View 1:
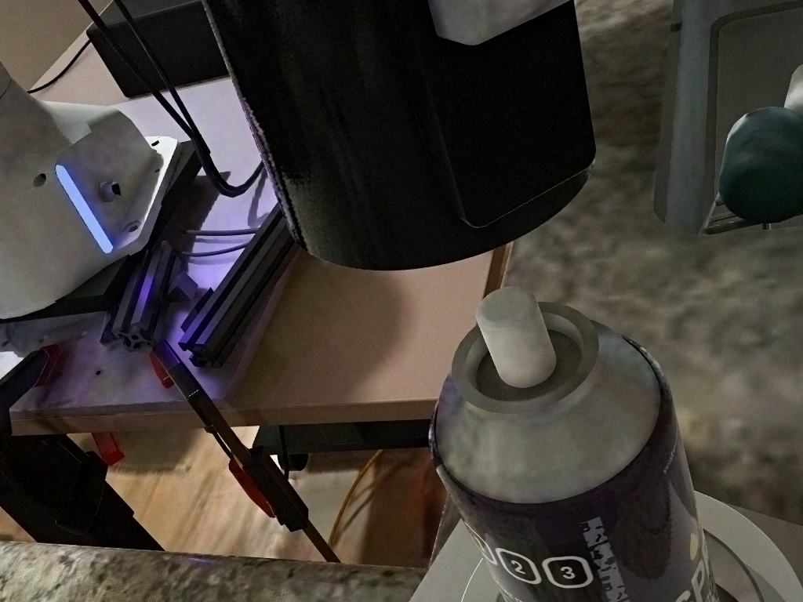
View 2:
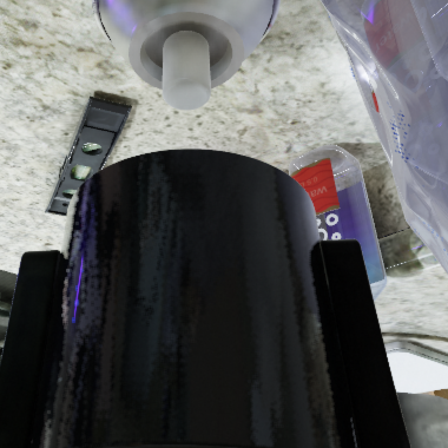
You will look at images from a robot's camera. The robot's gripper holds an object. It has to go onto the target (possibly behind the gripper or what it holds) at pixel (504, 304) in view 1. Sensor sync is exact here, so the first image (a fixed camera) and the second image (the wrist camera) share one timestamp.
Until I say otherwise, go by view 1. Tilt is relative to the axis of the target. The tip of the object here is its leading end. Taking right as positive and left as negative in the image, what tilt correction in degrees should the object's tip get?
6°
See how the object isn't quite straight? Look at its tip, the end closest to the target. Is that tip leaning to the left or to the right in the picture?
Left
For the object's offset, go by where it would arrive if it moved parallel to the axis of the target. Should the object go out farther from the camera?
Yes
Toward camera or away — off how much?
1.2 mm toward the camera.
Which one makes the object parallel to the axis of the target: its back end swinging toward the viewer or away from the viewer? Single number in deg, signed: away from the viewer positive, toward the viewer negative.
-2
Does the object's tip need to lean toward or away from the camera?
It needs to lean away from the camera.
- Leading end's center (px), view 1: [436, 174]
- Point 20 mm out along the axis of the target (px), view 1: [474, 224]
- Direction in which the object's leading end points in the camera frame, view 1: [0.25, 0.76, 0.60]
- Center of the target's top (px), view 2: [186, 97]
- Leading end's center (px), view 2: [189, 227]
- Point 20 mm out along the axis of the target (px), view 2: [187, 166]
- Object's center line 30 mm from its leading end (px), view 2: [191, 374]
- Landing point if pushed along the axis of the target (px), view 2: [187, 105]
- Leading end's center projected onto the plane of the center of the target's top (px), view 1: [491, 314]
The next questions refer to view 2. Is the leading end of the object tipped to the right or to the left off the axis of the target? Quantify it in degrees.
0°
